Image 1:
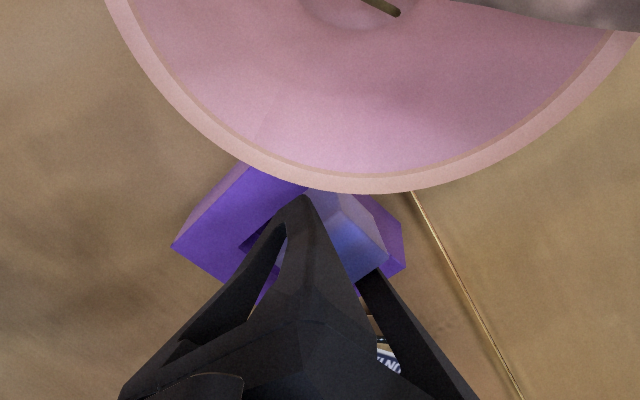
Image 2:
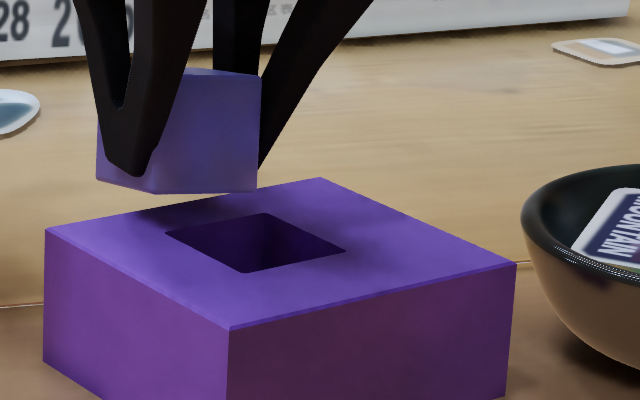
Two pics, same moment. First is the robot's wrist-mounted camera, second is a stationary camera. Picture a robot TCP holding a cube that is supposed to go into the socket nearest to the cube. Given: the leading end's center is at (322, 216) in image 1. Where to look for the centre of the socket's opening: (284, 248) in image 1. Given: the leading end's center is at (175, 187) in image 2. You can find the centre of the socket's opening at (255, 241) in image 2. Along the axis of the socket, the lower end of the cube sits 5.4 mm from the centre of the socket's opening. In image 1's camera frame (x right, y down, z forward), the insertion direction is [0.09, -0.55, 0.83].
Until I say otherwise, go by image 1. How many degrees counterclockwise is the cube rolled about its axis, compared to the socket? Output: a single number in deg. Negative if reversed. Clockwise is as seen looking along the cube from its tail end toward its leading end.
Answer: -6

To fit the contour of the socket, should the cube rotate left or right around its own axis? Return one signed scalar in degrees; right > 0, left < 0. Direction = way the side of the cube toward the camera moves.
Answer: -6

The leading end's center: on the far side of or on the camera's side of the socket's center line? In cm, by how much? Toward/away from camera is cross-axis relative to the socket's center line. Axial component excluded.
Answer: Camera's side, 2.5 cm

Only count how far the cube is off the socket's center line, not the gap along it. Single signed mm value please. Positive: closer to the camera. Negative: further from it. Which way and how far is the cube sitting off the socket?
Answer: 25

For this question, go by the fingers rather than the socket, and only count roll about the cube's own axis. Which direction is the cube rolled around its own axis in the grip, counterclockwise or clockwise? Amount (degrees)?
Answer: Clockwise, 2°

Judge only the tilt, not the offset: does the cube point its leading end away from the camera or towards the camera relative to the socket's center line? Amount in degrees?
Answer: Away, 4°

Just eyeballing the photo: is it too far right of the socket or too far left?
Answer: It's too far right.

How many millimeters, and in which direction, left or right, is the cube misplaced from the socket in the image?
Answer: 13 mm, right

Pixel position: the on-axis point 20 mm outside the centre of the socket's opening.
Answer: (276, 280)

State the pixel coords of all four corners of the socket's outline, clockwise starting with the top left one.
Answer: (237, 247), (281, 208), (332, 249), (286, 283)

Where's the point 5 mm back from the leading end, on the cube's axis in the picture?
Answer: (324, 223)

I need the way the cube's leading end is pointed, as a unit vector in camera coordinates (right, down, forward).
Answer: [-0.11, -0.52, 0.85]

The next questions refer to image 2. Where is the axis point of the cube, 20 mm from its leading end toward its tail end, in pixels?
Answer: (178, 102)

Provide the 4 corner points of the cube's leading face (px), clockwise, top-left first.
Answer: (93, 180), (195, 179), (258, 193), (152, 195)

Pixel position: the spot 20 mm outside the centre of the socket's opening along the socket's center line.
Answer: (259, 158)

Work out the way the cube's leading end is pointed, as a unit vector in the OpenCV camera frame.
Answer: [-0.05, 0.99, 0.11]

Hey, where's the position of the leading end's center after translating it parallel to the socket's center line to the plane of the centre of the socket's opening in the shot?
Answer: (174, 208)

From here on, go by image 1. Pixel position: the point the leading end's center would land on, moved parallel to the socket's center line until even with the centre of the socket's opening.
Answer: (324, 208)
